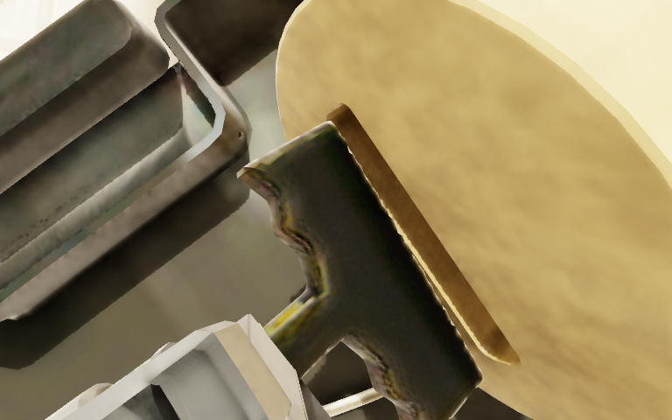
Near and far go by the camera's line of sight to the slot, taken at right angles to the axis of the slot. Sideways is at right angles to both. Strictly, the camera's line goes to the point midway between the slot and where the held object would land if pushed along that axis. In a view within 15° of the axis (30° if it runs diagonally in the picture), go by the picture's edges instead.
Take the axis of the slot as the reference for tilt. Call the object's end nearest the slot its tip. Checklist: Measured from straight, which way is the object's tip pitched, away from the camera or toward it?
The tip is pitched 5° away from the camera.
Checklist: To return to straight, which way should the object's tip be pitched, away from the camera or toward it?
The tip should be pitched 5° toward the camera.
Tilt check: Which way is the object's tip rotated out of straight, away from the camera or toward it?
The tip is rotated 5° away from the camera.
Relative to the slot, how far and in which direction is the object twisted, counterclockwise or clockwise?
It's twisted 6° clockwise.
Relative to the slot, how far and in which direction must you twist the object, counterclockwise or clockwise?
Twist it 6° counterclockwise.
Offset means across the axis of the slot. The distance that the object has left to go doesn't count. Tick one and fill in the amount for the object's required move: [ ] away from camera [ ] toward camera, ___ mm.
Toward camera, 2.7 mm
